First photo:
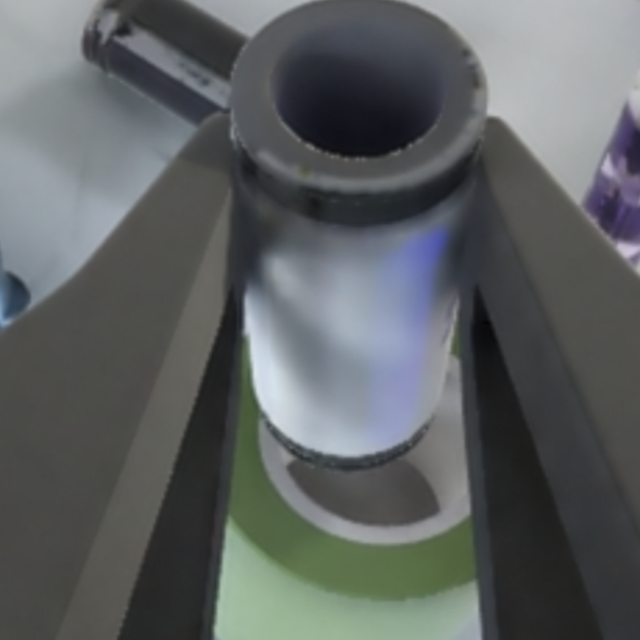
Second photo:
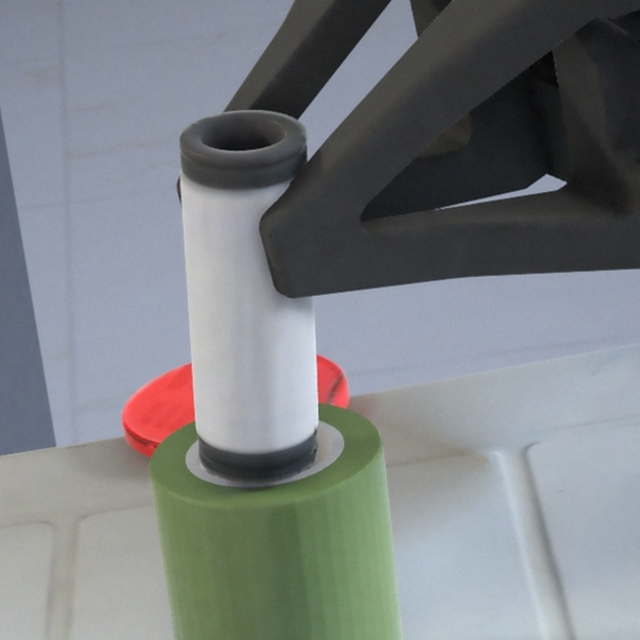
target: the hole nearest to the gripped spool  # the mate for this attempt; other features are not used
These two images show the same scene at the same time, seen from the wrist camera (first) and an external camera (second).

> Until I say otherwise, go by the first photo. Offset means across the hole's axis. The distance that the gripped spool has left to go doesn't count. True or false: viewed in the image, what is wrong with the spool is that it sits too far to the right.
False

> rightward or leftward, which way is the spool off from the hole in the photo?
leftward

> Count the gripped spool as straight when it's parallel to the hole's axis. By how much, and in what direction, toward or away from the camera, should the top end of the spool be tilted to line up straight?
2° away from the camera

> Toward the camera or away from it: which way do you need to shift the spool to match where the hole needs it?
Toward

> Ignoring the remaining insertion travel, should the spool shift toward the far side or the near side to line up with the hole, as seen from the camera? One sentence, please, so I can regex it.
It should shift toward the near side.

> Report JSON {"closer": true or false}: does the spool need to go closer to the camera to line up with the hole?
{"closer": true}

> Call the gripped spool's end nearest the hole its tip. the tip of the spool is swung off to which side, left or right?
right

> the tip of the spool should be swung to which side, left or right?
left
